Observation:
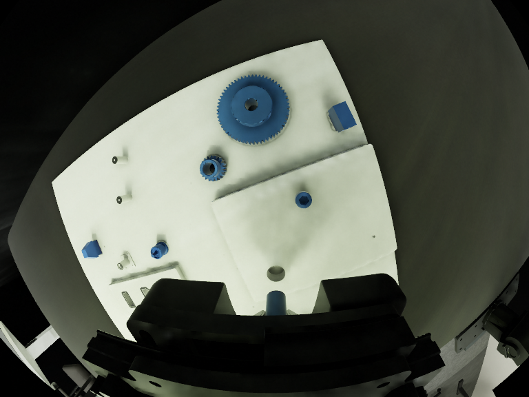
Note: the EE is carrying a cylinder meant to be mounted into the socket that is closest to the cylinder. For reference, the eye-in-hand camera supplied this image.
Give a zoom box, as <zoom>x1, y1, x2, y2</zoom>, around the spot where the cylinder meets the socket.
<zoom>220, 220, 320, 320</zoom>
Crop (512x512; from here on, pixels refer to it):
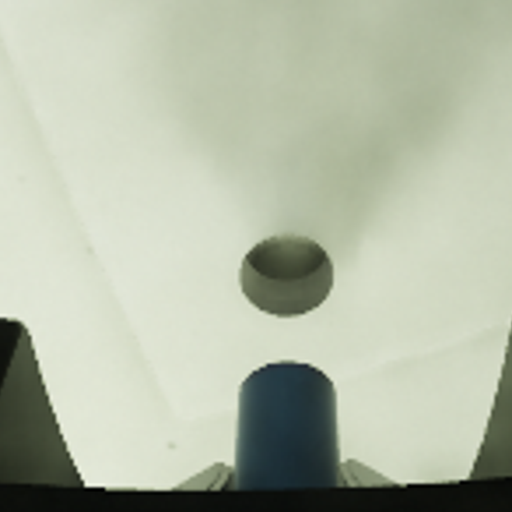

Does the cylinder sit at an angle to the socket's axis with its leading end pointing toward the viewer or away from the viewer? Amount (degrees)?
Toward, 7°

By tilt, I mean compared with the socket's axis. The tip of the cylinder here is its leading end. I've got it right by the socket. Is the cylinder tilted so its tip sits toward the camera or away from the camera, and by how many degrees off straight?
Tip toward the camera, 7°

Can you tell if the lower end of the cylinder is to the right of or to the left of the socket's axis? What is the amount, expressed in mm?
0 mm

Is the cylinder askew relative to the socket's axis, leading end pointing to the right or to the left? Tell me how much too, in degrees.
0°

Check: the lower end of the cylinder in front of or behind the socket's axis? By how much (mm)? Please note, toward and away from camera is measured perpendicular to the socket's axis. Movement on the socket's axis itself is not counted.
Behind, 9 mm

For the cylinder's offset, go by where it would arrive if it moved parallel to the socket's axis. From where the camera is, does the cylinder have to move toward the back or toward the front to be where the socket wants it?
front

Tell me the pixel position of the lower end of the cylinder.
(287, 396)

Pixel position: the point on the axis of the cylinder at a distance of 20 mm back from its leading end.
(286, 482)

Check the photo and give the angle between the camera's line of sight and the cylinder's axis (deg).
41°

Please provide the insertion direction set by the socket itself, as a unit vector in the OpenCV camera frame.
[0.04, -0.15, 0.99]

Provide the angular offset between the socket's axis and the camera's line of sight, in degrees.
28°

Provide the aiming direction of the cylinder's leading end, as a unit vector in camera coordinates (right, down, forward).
[0.05, -0.26, 0.96]

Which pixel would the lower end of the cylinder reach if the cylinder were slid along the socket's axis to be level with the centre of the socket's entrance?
(286, 321)
